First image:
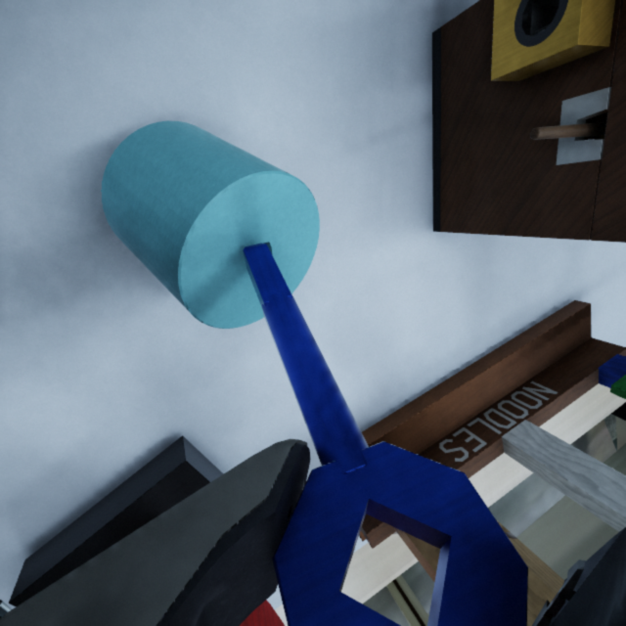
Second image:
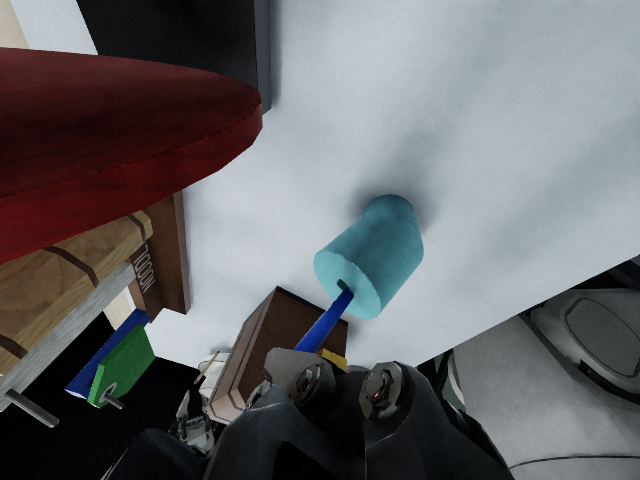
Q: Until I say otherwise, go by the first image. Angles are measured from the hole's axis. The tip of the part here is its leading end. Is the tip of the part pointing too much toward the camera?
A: No
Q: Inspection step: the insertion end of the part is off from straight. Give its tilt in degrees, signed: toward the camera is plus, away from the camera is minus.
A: -17°
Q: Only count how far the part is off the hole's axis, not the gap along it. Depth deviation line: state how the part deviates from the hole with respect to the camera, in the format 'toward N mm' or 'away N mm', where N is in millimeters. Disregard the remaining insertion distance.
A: toward 6.6 mm
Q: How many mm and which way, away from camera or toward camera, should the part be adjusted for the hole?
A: 6.6 mm away from the camera.
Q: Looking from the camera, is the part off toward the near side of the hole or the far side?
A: Near side
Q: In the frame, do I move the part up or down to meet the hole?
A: down
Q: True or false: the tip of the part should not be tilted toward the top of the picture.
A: True
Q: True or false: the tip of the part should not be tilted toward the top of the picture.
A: True
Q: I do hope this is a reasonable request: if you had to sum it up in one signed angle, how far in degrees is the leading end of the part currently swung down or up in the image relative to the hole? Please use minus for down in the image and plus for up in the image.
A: +17°
